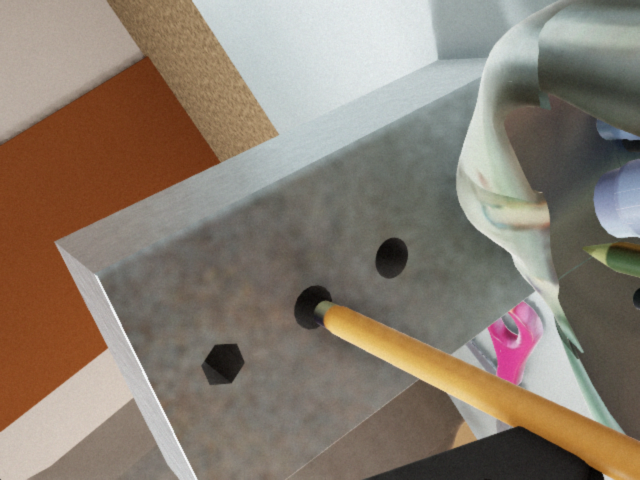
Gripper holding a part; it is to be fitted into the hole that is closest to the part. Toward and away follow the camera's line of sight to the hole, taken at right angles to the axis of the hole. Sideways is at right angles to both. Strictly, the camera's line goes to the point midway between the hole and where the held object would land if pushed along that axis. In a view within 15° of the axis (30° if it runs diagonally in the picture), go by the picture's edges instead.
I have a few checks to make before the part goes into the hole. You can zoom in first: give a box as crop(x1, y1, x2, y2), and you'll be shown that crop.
crop(290, 250, 410, 370)
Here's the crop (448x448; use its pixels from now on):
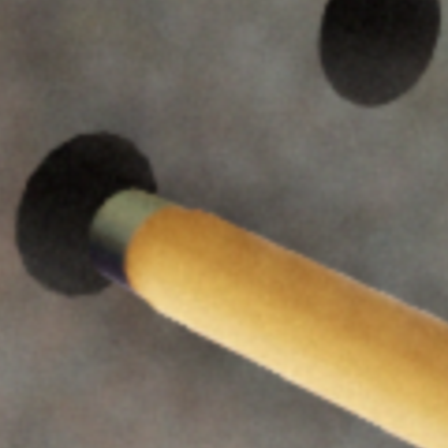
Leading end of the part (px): [115, 229]
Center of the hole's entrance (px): [88, 214]
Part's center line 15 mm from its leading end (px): [250, 294]
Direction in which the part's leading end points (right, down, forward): [-0.59, -0.21, 0.78]
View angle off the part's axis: 41°
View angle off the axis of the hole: 37°
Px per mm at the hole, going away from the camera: 11.2
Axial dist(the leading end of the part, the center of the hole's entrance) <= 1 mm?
Yes
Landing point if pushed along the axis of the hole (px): [110, 226]
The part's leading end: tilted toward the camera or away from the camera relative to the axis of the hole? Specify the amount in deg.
3° toward
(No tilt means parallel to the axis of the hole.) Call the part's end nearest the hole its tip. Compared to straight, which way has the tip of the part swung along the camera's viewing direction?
Toward the camera
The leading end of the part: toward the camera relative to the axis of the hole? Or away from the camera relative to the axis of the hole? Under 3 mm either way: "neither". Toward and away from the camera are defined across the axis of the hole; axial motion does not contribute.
neither
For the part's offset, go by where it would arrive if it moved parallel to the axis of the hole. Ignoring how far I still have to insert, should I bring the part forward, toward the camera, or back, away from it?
I should bring it forward.
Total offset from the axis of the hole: 2.3 mm
